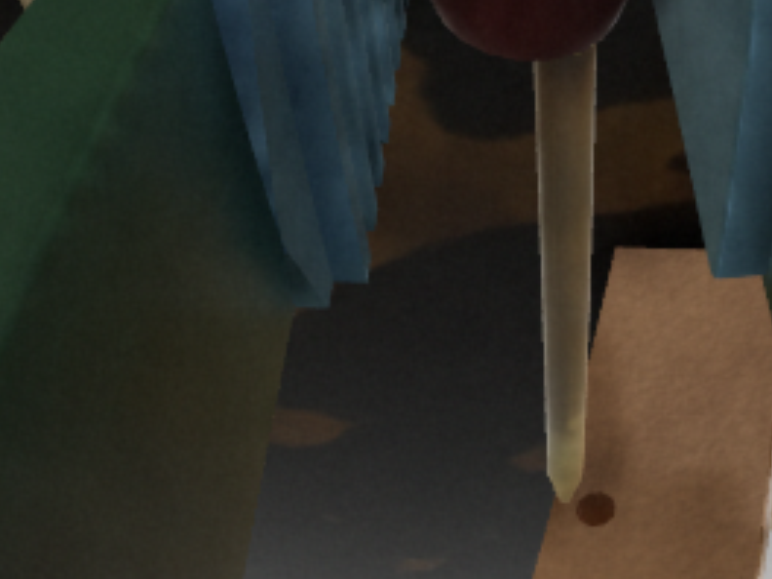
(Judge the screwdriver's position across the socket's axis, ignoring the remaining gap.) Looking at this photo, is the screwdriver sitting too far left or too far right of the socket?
It's sitting too far left.
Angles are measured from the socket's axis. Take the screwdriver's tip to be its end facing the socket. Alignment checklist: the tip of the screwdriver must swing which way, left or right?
right
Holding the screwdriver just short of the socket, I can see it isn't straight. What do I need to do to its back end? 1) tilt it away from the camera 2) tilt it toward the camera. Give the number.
1
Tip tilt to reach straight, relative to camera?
5° toward the camera.
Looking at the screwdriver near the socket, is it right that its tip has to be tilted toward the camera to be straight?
Yes
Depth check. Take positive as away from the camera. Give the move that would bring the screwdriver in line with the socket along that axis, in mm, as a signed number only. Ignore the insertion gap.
-1.5
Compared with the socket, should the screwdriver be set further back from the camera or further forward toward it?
Further forward
